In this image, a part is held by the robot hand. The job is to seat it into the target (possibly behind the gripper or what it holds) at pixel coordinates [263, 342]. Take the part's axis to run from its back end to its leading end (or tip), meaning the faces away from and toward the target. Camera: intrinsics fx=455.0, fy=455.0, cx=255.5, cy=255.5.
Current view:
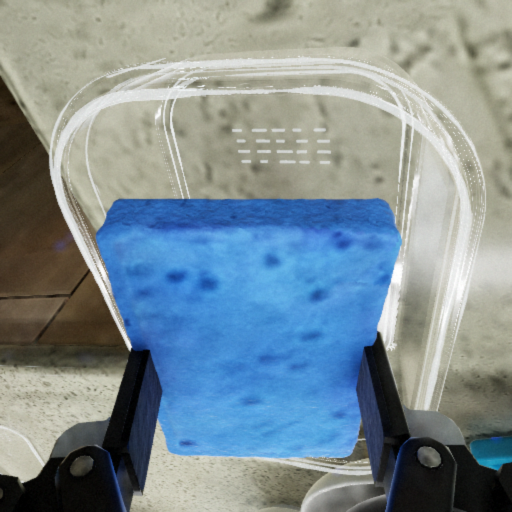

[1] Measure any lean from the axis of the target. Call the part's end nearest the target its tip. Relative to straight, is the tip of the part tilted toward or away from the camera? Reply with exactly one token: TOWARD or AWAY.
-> AWAY
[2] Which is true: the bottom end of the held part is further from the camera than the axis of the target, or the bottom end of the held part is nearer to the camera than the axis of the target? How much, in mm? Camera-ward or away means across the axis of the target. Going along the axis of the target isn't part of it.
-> 14.7 mm nearer
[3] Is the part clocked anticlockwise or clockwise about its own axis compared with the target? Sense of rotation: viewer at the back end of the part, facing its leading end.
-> Clockwise
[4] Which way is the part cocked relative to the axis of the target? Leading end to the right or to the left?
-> Left
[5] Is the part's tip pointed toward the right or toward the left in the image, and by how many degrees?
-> Toward the left, 11.7°
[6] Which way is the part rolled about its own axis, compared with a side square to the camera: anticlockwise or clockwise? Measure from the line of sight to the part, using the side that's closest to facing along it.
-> Anticlockwise
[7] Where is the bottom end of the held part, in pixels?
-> (256, 337)
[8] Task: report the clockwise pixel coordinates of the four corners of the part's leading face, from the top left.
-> (107, 195), (396, 192), (348, 425), (175, 422)
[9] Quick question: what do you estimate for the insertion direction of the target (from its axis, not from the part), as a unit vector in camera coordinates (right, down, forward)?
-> [0.24, -0.65, 0.72]
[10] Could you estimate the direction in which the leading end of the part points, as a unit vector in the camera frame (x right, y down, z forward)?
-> [0.03, -0.66, 0.75]
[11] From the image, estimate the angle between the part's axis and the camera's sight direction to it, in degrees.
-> 51.9
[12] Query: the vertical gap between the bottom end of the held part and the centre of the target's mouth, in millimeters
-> 9.8
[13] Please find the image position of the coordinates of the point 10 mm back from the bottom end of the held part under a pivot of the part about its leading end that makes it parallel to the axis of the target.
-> (249, 362)
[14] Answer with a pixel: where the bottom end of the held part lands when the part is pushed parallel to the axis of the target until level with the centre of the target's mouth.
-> (263, 315)
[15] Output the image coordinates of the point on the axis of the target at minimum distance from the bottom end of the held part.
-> (256, 364)
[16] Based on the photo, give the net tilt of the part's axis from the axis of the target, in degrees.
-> 11.9
